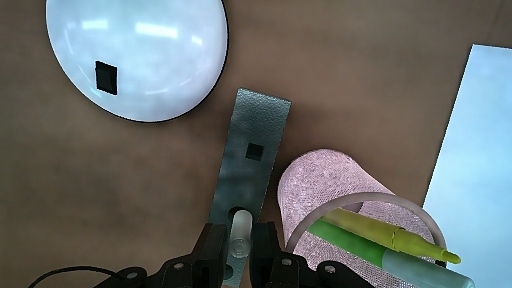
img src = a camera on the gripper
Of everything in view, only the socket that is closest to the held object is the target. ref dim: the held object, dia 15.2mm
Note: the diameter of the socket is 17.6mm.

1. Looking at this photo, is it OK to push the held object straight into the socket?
Not yet. Move the held object 4 mm left. Then push it straight in.

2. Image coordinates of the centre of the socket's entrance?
(238, 216)

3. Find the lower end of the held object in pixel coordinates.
(243, 218)

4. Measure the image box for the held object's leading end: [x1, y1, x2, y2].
[233, 209, 252, 226]

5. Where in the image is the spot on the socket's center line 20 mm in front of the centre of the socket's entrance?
(235, 230)

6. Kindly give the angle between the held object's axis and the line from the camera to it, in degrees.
30°

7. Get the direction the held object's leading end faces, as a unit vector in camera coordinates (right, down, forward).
[0.01, -0.22, 0.97]

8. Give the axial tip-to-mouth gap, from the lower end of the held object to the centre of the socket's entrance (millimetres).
3 mm

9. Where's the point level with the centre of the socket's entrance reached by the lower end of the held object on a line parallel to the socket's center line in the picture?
(243, 216)

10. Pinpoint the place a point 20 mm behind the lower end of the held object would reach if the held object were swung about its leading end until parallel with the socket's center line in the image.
(240, 232)

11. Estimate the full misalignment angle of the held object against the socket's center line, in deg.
1°
